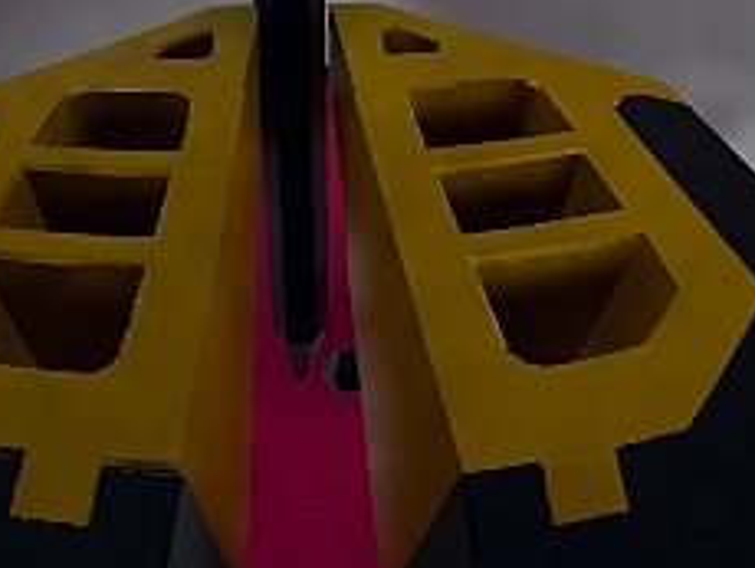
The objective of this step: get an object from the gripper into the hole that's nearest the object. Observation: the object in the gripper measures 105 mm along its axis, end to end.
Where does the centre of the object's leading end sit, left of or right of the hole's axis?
Left

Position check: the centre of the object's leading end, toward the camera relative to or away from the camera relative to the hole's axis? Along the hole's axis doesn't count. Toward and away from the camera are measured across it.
Toward

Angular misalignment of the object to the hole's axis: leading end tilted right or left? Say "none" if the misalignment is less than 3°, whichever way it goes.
none

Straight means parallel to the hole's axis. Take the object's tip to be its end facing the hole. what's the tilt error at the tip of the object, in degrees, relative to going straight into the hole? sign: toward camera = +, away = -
+9.3°

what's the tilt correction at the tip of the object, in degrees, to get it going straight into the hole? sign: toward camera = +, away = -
-9.3°
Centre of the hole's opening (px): x=354, y=370
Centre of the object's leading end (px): x=301, y=378
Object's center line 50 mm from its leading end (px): x=293, y=124
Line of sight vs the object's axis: 35.3°
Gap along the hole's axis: 4.8 mm
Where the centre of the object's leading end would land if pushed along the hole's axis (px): x=301, y=391
